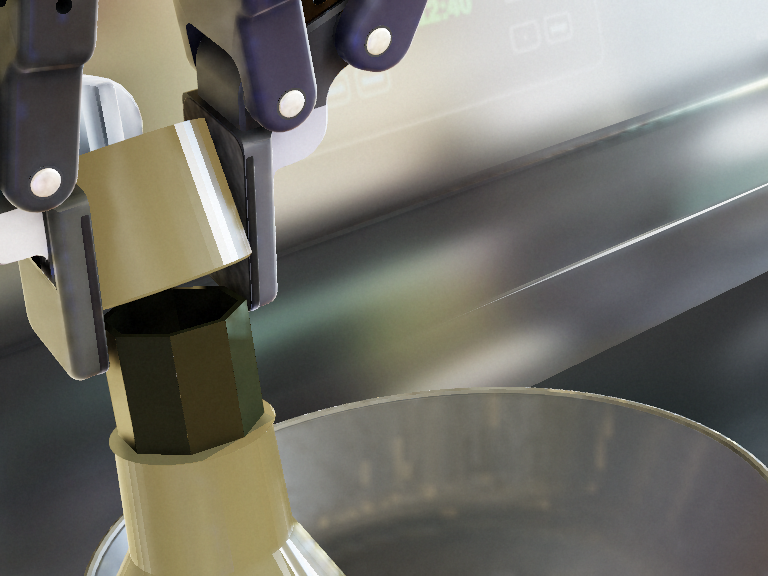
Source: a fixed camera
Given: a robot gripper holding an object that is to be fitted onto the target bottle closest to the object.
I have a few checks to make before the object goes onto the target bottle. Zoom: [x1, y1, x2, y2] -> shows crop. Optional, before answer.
[10, 120, 340, 450]
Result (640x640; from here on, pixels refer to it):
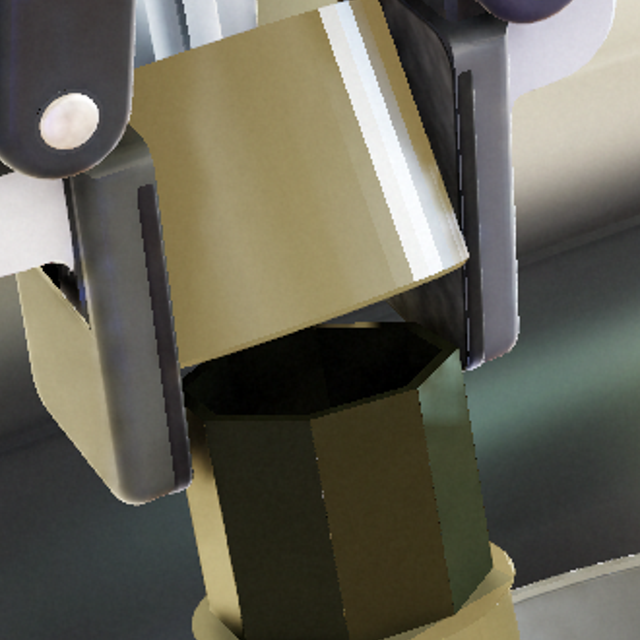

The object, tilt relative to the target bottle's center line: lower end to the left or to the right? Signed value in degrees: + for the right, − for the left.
9.6

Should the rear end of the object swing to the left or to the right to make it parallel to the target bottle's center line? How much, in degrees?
9.6° right

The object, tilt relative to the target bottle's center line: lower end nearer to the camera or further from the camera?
nearer
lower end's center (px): [305, 319]
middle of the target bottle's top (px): [313, 369]
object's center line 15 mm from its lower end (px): [249, 163]
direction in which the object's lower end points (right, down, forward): [0.32, 0.94, 0.10]
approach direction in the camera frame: [0.12, 0.94, 0.33]
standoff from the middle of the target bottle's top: 5 mm
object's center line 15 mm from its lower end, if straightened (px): [277, 161]
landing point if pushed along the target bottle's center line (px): [313, 366]
